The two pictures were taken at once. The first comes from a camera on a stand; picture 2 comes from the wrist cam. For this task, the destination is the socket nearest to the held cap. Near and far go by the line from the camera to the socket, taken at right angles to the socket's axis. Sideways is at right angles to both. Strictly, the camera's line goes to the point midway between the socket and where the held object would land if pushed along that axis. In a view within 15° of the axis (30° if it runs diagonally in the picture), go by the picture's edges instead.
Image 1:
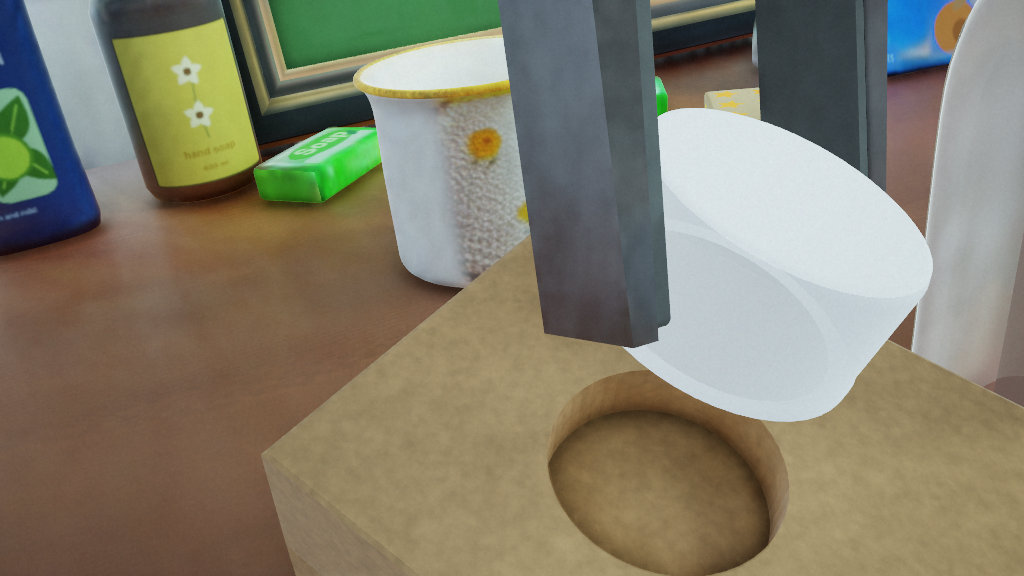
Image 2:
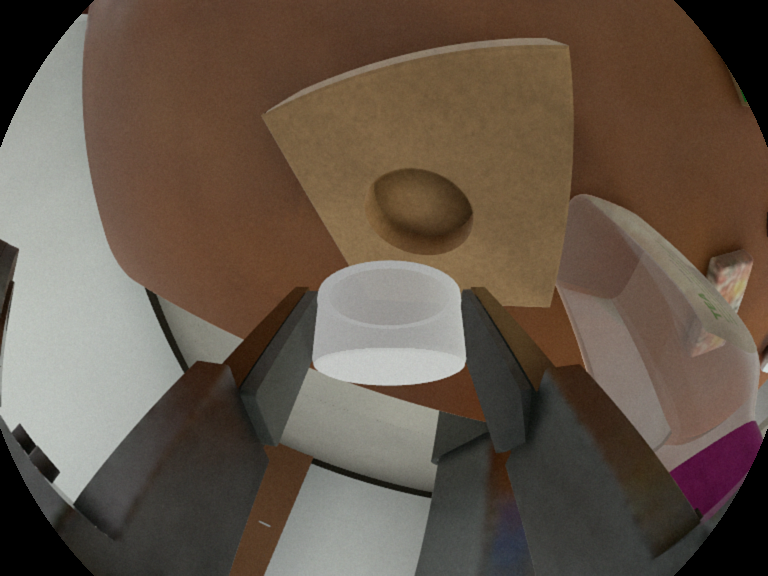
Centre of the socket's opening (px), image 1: (667, 462)
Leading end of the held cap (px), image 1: (715, 307)
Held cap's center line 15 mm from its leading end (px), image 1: (769, 222)
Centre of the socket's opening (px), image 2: (417, 216)
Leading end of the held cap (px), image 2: (389, 302)
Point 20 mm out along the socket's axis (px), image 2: (404, 255)
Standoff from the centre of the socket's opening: 38 mm
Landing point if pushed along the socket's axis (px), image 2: (417, 216)
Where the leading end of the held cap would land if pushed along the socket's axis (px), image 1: (666, 463)
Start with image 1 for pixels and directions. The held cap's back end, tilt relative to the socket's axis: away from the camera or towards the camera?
Away
